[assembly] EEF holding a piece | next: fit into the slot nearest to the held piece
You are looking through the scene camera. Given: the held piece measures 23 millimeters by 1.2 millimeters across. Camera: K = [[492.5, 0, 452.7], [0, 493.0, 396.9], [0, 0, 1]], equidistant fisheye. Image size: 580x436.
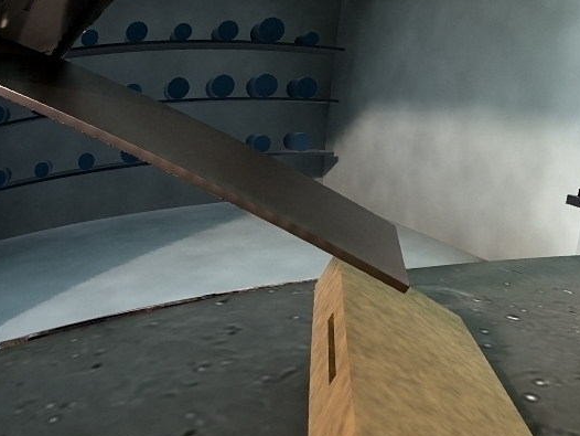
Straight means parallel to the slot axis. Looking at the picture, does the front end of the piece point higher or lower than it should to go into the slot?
higher

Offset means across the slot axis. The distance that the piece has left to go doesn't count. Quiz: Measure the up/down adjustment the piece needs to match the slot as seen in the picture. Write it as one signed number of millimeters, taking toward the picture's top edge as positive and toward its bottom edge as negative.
-16 mm

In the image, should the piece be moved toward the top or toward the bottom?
Bottom

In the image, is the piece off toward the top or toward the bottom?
Top

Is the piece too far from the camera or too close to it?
Too close to the camera, by 13 mm.

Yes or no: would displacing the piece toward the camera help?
No

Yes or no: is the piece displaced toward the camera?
Yes
